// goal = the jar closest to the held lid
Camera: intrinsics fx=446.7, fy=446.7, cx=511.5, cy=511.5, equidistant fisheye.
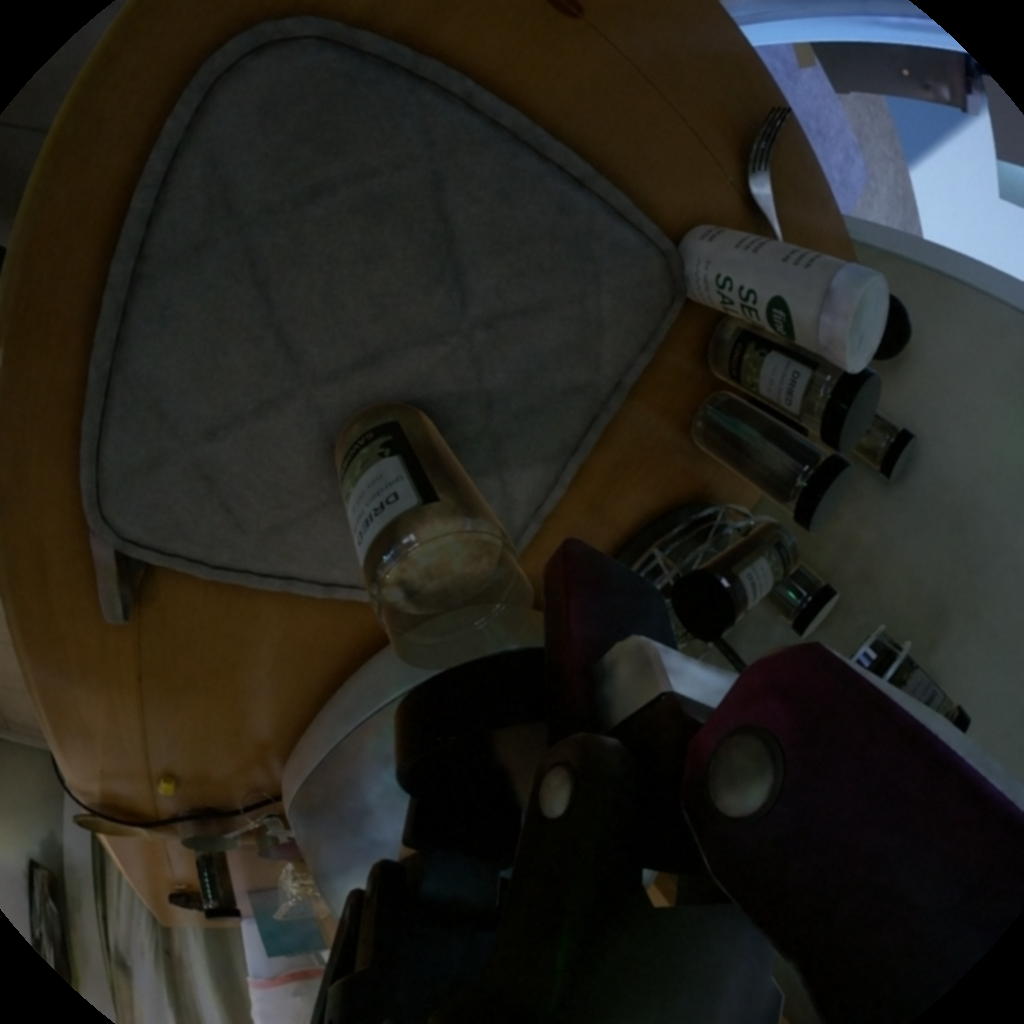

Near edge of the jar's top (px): (442, 576)
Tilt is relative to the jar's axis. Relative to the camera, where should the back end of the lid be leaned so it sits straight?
Away from the camera
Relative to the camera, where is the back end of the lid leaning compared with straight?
Toward the camera
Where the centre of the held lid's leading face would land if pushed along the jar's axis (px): (455, 597)
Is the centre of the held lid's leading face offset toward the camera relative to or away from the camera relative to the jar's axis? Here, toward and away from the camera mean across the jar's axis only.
Toward
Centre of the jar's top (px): (465, 623)
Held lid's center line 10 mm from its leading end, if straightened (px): (546, 765)
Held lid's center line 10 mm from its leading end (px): (529, 770)
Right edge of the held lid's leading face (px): (640, 684)
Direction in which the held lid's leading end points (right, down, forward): [-0.15, -0.60, 0.79]
